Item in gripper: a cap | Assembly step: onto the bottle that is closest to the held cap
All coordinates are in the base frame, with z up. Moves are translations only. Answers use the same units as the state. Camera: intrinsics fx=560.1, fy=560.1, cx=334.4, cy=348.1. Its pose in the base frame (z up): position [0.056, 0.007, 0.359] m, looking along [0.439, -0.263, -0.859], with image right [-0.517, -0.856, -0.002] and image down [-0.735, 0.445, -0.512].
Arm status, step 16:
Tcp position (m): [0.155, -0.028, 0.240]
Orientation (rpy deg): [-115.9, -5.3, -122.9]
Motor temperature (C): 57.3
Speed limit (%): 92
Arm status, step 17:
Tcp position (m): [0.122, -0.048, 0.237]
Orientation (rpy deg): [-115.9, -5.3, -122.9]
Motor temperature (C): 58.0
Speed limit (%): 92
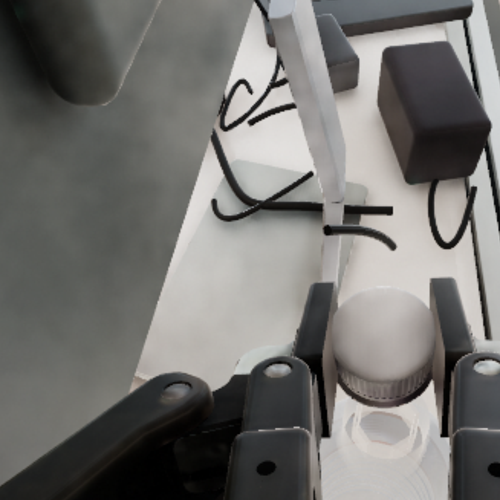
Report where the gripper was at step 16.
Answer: [0.155, -0.028, 0.240]

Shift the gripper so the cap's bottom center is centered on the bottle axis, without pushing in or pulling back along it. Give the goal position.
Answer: [0.120, -0.051, 0.237]

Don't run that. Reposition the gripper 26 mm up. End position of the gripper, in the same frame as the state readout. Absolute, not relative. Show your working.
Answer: Now at [0.122, -0.048, 0.237]
Move by [0.000, 0.000, 0.026]
x: 0.122 + 0.000 = 0.122
y: -0.048 + 0.000 = -0.048
z: 0.237 + 0.026 = 0.263
Answer: [0.122, -0.048, 0.263]

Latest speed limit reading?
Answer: 92%
